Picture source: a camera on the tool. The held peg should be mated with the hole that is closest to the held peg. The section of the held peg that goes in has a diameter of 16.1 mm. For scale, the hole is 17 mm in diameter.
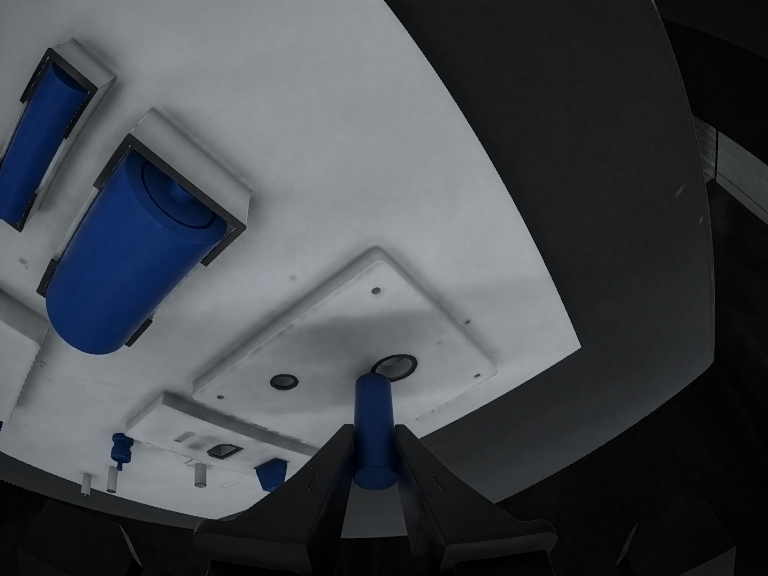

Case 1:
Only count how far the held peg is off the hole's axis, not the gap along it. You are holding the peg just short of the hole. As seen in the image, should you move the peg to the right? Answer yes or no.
Yes
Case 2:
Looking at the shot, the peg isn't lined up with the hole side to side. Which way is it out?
Left
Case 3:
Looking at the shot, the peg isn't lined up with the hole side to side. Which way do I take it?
Right
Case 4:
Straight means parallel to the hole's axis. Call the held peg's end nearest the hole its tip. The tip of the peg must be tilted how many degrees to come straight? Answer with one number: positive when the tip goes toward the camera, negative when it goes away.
+17°
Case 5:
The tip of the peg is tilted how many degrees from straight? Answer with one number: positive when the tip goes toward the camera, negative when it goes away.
-17°
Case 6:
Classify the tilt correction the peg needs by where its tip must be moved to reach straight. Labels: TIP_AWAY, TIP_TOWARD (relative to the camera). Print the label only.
TIP_TOWARD
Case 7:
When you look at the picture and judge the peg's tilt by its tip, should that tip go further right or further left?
The tip should go further left.
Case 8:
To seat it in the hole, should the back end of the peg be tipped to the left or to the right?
right
